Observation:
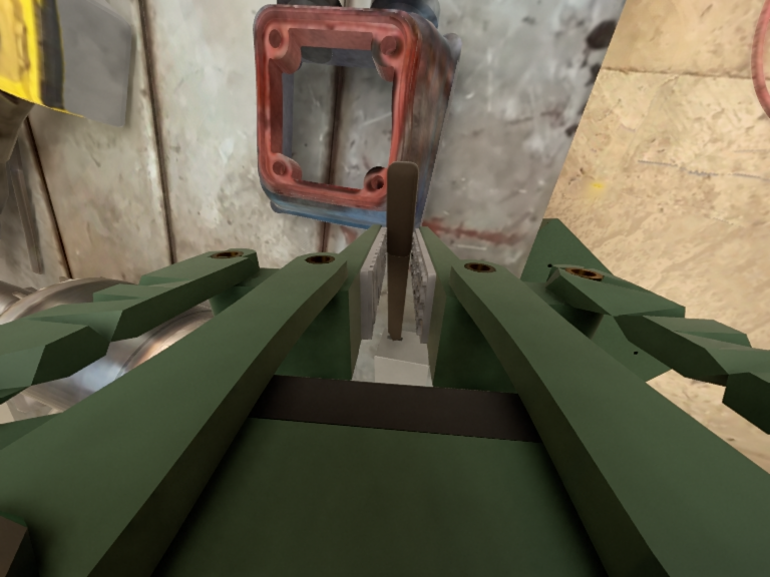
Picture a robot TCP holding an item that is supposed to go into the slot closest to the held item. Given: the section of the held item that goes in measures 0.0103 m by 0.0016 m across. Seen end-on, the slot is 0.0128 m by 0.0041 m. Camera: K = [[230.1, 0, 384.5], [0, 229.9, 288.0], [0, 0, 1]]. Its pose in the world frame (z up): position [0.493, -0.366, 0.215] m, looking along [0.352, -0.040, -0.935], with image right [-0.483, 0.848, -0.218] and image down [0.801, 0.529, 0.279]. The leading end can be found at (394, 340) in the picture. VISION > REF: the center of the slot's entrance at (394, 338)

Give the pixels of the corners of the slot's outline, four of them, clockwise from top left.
(387, 335), (402, 337), (402, 341), (386, 338)
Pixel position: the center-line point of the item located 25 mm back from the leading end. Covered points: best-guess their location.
(395, 317)
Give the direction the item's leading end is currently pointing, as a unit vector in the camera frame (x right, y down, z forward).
[-0.01, 0.78, 0.63]
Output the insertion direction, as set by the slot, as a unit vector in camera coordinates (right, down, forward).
[0.00, 0.86, 0.51]
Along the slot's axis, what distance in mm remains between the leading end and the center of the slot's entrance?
4.2 mm
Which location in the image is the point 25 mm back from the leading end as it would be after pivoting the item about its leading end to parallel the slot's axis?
(394, 314)
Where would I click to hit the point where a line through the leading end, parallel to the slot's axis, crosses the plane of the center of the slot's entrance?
(393, 344)
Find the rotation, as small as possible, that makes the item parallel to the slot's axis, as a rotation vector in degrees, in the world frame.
[4, -7, 2]
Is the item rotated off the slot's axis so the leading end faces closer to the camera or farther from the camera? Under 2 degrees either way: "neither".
farther
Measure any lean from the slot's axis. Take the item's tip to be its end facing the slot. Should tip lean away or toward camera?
toward
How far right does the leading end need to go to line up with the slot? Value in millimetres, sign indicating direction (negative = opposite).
0.4
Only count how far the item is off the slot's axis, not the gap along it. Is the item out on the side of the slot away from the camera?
No
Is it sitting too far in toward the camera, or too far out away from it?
Too far in toward the camera
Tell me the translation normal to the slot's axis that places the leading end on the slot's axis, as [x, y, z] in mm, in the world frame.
[-1.1, -1.5, -7.0]
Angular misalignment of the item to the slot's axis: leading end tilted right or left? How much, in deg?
0.7 degrees left
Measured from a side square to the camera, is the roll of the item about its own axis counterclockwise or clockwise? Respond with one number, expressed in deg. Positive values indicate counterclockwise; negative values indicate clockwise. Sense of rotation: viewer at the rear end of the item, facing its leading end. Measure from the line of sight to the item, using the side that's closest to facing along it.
-9.6
